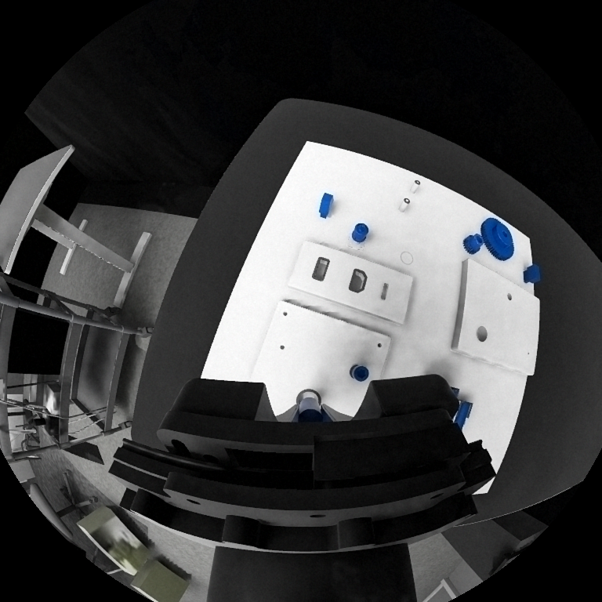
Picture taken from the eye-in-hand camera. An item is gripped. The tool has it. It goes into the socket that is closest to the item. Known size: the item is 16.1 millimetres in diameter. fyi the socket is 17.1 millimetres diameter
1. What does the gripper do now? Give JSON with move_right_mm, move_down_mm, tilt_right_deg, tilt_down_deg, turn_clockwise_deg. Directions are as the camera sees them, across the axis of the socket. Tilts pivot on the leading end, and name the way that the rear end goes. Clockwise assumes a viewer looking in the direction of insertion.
{"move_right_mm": -0.4, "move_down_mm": -2.4, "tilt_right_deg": 0, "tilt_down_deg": 2, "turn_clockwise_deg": 0}
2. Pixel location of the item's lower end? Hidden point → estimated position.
(309, 406)
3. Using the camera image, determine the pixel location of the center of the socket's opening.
(308, 401)
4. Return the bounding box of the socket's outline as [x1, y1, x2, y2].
[298, 391, 318, 410]
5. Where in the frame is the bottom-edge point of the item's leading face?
(309, 415)
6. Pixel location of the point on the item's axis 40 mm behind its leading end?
(310, 417)
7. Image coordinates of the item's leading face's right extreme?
(319, 406)
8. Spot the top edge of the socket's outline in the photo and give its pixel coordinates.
(308, 391)
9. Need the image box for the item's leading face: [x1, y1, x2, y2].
[299, 397, 318, 415]
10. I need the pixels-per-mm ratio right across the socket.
1.1
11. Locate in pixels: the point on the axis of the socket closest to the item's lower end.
(308, 403)
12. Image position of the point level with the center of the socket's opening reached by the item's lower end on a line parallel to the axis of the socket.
(309, 403)
